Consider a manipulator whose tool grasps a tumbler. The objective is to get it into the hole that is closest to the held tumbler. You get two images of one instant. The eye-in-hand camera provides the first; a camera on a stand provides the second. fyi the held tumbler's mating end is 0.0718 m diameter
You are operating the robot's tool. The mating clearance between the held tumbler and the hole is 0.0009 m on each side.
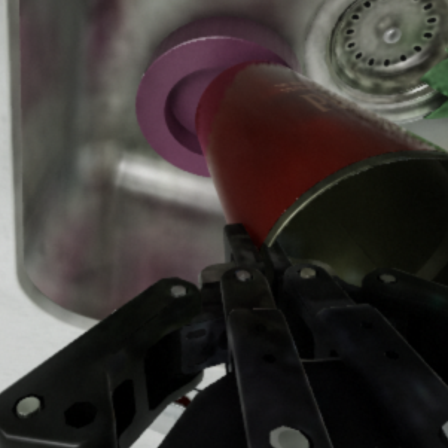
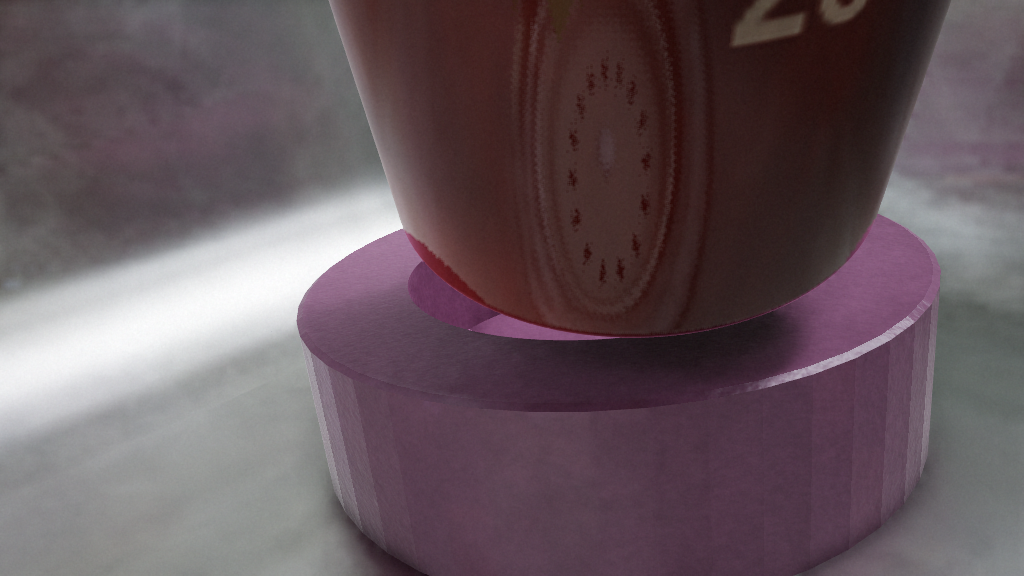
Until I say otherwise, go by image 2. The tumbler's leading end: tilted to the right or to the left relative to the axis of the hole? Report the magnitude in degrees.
2 degrees left
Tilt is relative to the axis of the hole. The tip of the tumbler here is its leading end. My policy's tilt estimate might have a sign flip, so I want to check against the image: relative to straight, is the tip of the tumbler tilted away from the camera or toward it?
The tip is tilted away from the camera.
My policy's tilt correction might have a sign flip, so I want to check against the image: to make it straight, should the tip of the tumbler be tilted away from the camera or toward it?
The tip should be tilted toward the camera.
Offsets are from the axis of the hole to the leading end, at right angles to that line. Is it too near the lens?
Yes
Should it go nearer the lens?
No
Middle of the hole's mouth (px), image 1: (218, 116)
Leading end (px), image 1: (250, 114)
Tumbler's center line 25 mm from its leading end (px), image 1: (264, 131)
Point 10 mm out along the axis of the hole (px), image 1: (216, 124)
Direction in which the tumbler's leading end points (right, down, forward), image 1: [-0.12, -0.45, 0.88]
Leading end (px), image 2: (629, 178)
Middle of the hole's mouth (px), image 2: (601, 257)
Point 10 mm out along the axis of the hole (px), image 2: (597, 206)
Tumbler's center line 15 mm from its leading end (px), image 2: (629, 89)
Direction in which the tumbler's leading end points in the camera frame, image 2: [0.10, 0.73, 0.67]
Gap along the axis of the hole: 21.0 mm
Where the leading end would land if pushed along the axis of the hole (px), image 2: (637, 307)
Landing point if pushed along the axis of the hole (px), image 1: (250, 96)
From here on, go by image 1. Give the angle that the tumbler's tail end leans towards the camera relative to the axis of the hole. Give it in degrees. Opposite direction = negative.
13
